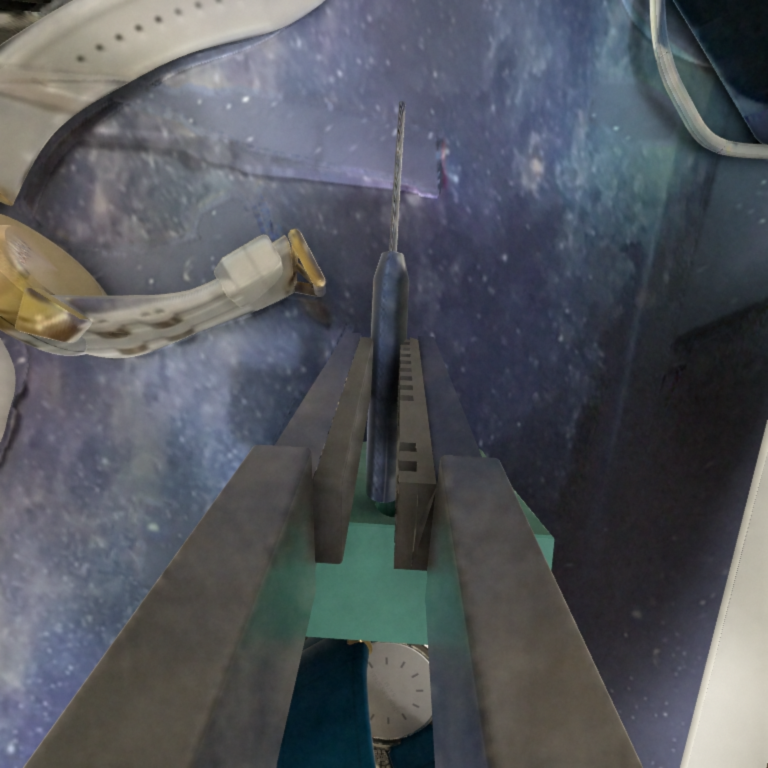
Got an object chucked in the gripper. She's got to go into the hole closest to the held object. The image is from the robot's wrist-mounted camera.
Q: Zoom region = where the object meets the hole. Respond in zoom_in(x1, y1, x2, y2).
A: zoom_in(240, 290, 530, 580)
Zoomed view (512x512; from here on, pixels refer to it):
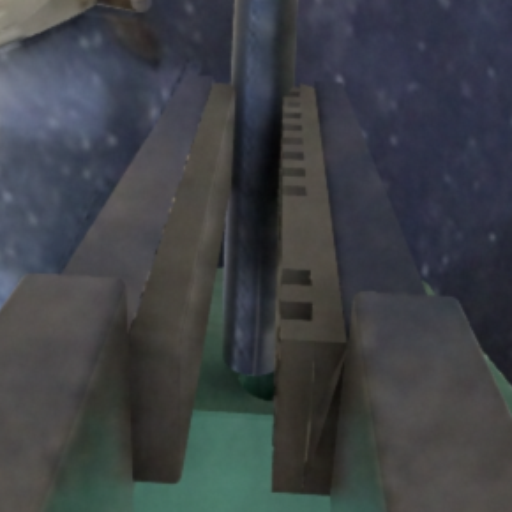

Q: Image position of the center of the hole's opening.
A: [273, 380]

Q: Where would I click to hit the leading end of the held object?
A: [252, 361]

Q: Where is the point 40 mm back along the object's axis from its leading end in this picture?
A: [266, 53]

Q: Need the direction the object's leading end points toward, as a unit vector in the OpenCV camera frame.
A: [-0.04, 0.99, 0.11]

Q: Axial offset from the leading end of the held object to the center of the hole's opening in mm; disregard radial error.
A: 2 mm

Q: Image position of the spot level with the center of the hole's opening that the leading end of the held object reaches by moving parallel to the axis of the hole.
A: [251, 379]

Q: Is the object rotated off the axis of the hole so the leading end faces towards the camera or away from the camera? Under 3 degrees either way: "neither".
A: neither
